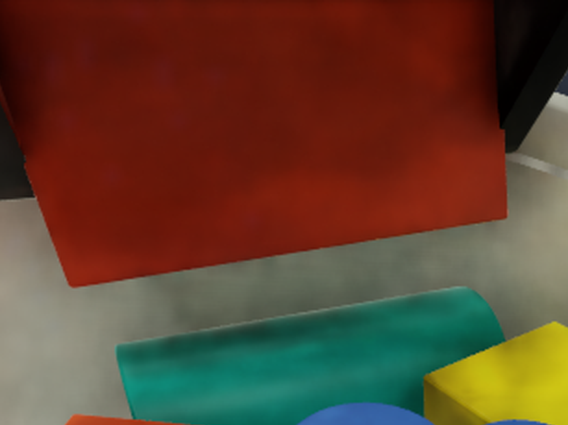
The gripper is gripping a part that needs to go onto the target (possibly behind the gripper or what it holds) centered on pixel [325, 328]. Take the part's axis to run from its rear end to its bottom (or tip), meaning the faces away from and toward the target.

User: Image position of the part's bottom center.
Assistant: (292, 237)
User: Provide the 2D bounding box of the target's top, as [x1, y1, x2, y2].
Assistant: [115, 284, 494, 388]
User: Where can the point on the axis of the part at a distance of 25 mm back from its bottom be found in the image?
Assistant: (254, 43)
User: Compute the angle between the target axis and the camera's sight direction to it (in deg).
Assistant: 51.6°
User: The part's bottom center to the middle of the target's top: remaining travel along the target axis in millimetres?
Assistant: 11.0 mm
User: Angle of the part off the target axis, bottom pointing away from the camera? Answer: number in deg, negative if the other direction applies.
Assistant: -22.9
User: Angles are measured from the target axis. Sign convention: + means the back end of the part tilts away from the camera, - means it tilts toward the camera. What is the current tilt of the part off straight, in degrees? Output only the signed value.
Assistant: +22.9
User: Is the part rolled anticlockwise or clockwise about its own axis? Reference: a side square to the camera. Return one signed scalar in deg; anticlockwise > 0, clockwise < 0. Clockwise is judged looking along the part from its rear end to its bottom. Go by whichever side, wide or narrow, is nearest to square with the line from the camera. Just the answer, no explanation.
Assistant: +13.7
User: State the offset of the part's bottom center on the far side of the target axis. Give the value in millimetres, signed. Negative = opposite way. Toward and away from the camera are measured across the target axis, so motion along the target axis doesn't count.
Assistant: +7.9
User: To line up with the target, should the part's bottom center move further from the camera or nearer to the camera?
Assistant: nearer
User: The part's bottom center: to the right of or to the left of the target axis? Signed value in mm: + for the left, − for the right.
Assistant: +4.4
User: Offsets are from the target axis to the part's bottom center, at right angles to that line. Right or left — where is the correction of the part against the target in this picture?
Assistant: Right
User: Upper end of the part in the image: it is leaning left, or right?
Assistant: left
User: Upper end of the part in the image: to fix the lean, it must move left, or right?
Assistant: right
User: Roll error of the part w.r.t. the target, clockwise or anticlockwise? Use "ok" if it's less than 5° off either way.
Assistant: ok
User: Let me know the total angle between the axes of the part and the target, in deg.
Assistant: 24.4°
